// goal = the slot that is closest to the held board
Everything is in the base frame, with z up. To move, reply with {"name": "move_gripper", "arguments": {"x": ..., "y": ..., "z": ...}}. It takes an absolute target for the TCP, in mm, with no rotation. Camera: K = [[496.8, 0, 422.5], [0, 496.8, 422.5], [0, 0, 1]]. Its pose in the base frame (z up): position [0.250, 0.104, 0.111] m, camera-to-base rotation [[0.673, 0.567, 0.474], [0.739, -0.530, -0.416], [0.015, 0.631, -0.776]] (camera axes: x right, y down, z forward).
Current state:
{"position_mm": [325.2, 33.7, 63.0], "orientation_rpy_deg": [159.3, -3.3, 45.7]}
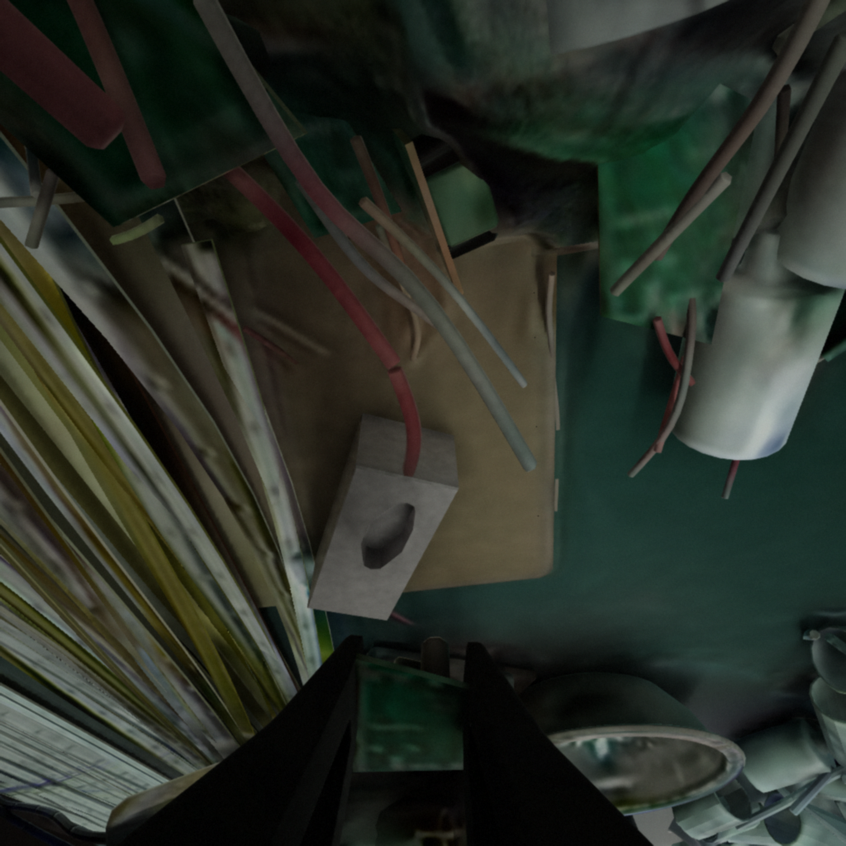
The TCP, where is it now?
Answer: [325.2, 33.7, 63.0]
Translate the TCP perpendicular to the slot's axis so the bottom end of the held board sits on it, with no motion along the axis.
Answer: {"name": "move_gripper", "arguments": {"x": 321.9, "y": 26.8, "z": 63.0}}
